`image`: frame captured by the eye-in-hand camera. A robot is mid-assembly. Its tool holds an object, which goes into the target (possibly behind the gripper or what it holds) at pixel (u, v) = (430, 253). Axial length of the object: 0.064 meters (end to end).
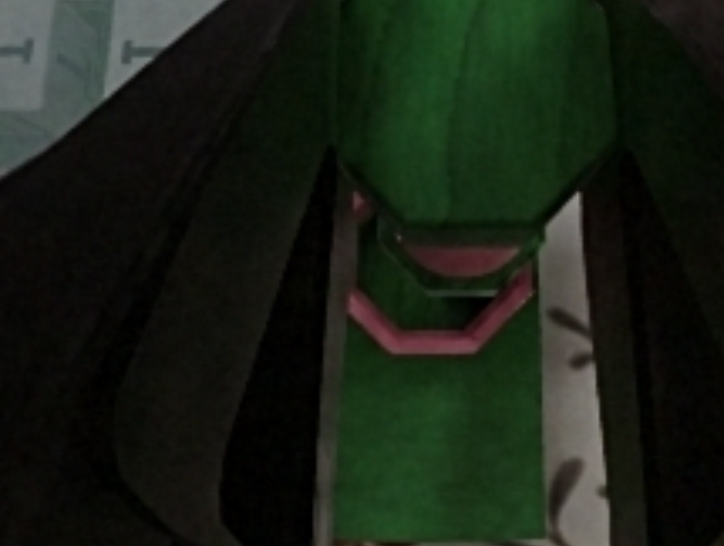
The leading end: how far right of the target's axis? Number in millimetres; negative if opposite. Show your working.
Leading end at (461,221), target at (430,253)
Gap along the axis ≈ 12.8 mm
Pushed straight in, it lands at (461,229)
Its miss has a component of 31.2 px right
Scale that way ≈ 6.3 px/mm
Offset = 31.2 / 6.3 = 5.0 mm
=> +5.0
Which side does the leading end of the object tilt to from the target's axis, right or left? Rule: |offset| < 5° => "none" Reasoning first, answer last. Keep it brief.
Leading end at (461,221)
50 mm back along its center line: (466,126)
If it were straight, that would be at (461,161)
The difference has a component of 4.9 px right
At about 11.6 px/mm, that's 4.9 / 11.6 = 0.4 mm
Its tail end leans asin(0.4 / 50) = 0° that way
=> none
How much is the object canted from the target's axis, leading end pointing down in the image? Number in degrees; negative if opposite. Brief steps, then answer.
Leading end at (461,221)
50 mm back along its center line: (466,126)
If it were straight, that would be at (461,161)
The difference has a component of 34.9 px up in the image
At about 11.35 px/mm, that's 34.9 / 11.35 = 3.1 mm
Its tail end leans asin(3.1 / 50) = 4° that way, so its leading end points down in the image
=> +4
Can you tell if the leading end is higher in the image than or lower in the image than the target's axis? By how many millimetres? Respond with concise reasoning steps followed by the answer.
Leading end at (461,221), target at (430,253)
Gap along the axis ≈ 12.8 mm
Pushed straight in, it lands at (461,229)
Its miss has a component of 24.3 px up in the image
Scale that way ≈ 6.22 px/mm
Offset = 24.3 / 6.22 = 3.9 mm
=> higher, 3.9 mm
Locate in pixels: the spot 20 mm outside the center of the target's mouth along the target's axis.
(424,244)
